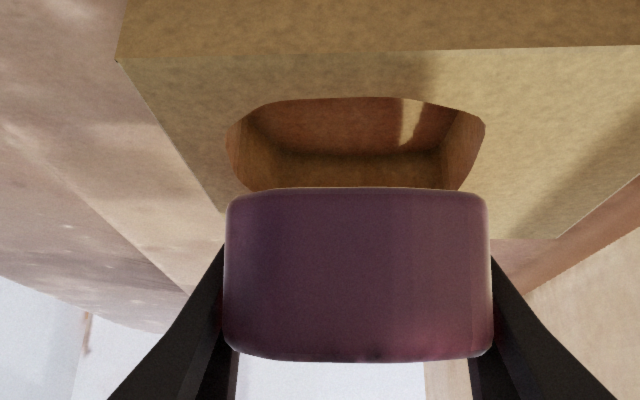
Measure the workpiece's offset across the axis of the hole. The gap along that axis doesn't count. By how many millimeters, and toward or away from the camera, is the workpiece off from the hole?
3.9 mm away from the camera.
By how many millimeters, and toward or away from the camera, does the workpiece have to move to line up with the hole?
3.9 mm toward the camera.
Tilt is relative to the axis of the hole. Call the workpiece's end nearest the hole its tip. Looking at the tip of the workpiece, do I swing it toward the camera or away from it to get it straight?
Away
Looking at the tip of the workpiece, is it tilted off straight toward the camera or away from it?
Toward
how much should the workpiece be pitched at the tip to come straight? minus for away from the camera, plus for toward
-15.6°
